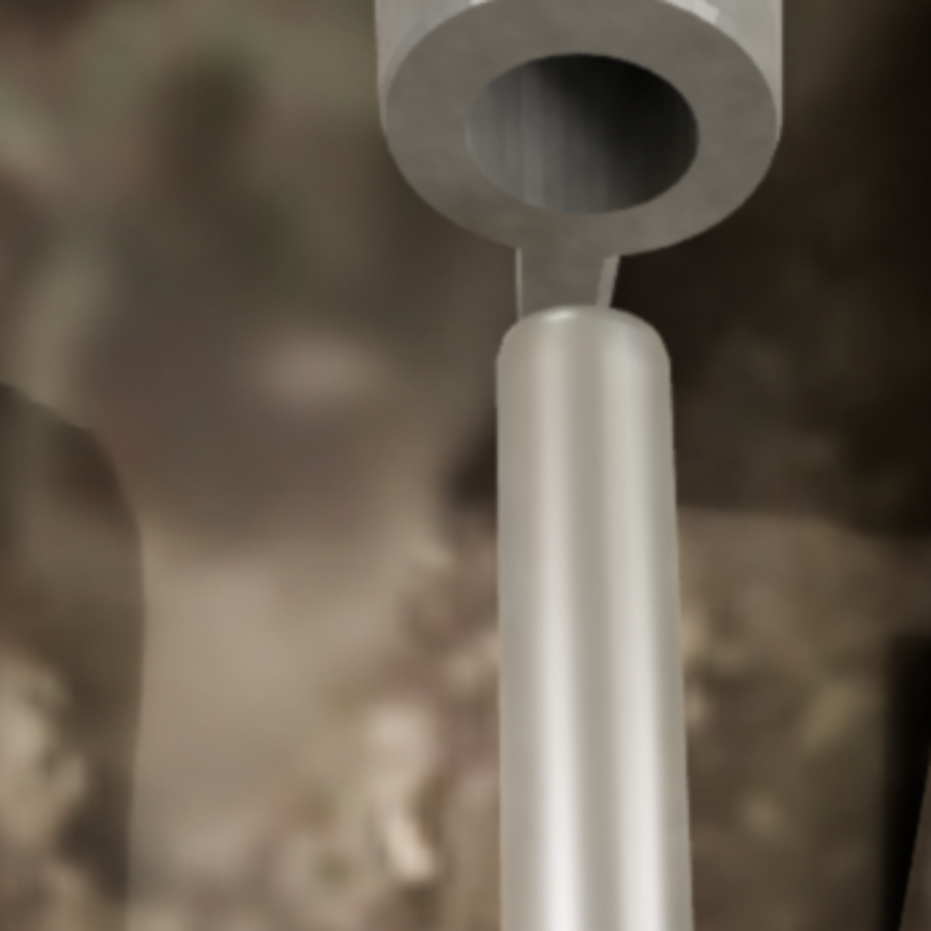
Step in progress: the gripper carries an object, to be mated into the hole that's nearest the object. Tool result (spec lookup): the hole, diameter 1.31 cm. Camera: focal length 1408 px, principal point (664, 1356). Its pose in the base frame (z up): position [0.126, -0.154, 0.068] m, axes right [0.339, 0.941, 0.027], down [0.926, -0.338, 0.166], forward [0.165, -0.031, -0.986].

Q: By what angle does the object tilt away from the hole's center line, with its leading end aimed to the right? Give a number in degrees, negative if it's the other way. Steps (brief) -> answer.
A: Leading end at (582, 347)
30 mm back along its center line: (596, 864)
If it were straight, that would be at (594, 866)
The difference has a component of 2.0 px to the right
At about 15.71 px/mm, that's 2.0 / 15.71 = 0.1 mm
Its tail end leans asin(0.1 / 30) = 0° that way
=> 0

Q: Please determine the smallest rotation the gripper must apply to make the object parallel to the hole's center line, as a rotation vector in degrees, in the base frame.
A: [0, 1, 0]

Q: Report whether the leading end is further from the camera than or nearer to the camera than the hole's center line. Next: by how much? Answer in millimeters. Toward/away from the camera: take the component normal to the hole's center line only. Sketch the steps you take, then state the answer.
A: Leading end at (582, 347), hole at (582, 140)
Gap along the axis ≈ 8.7 mm
Pushed straight in, it lands at (579, 185)
Its miss has a component of 44.8 px further from the camera
Scale that way ≈ 11.55 px/mm
Offset = 44.8 / 11.55 = 3.9 mm
=> further, 3.9 mm

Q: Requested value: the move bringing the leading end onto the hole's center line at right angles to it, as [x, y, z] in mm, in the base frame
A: [0.1, 0.3, 3.9]

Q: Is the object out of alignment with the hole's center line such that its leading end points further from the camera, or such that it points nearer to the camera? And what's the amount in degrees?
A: further, 1°

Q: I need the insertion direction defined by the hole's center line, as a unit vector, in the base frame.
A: [-0.95, 0.33, 0.00]

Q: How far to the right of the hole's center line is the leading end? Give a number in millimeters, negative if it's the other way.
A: -0.2
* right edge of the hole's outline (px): (698, 142)
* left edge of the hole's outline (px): (465, 138)
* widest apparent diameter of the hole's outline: 233 px
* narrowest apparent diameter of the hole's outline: 160 px
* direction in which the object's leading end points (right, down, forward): [-0.02, -0.99, -0.15]
